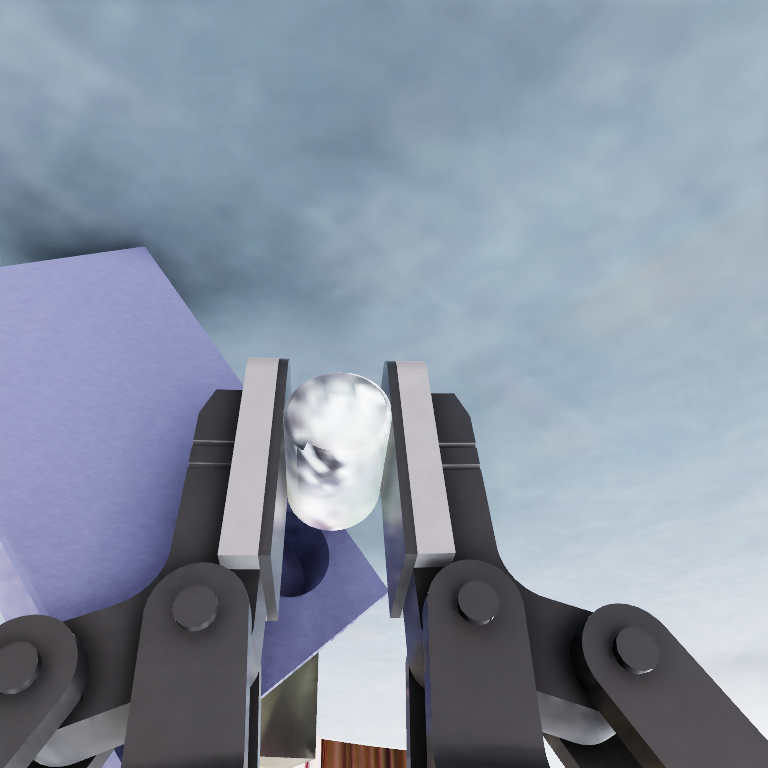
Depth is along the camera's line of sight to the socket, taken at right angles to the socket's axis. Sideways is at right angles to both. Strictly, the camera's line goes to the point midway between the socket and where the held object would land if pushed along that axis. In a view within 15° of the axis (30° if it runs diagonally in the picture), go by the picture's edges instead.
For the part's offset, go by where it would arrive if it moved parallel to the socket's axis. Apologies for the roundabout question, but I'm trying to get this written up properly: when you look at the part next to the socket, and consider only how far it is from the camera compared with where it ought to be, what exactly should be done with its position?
Move it closer to the camera

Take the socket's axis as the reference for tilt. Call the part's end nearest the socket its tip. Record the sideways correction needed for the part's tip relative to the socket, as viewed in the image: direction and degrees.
Left, 18.9°

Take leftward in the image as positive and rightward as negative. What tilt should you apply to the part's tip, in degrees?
18.9°

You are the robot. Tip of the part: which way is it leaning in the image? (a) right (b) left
a
